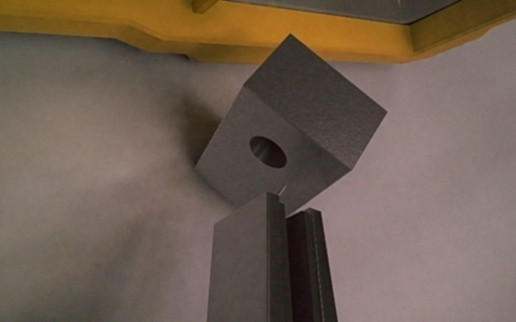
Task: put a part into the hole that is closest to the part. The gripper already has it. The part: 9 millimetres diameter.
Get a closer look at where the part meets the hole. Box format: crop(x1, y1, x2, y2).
crop(200, 100, 340, 240)
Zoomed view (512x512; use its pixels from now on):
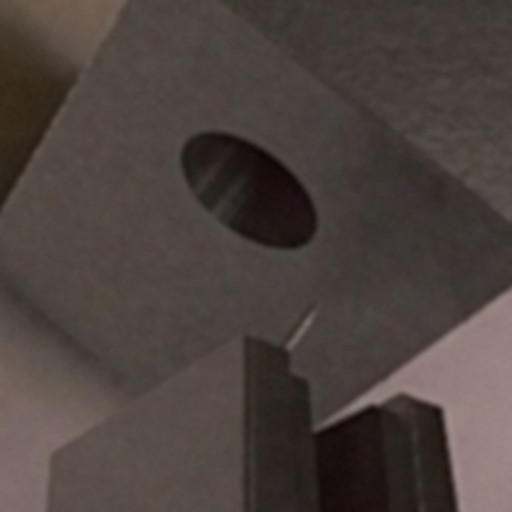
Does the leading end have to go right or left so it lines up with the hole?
left
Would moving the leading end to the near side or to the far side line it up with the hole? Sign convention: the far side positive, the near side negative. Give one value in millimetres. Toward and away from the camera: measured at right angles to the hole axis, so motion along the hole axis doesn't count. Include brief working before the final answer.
Leading end at [321, 299], hole at [248, 191]
Gap along the axis ≈ 0.4 mm
Pushed straight in, it lands at [324, 295]
Its miss has a component of 38.9 px to the far side
Scale that way ≈ 6.54 px/mm
Offset = 38.9 / 6.54 = 5.9 mm
So: -5.9
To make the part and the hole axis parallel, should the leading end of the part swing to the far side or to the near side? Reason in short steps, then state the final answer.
Leading end at [321, 299]
10 mm back along its center line: [255, 389]
If it were straight, that would be at [259, 387]
The difference has a component of 4.2 px to the far side
At about 5.83 px/mm, that's 4.2 / 5.83 = 0.7 mm
Its tail end leans asin(0.7 / 10) = 4° that way, so its leading end points to the near side
So: far side
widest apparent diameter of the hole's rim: 161 px
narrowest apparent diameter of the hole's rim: 86 px
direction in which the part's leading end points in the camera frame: [0.55, -0.70, 0.45]
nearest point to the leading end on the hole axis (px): [245, 195]
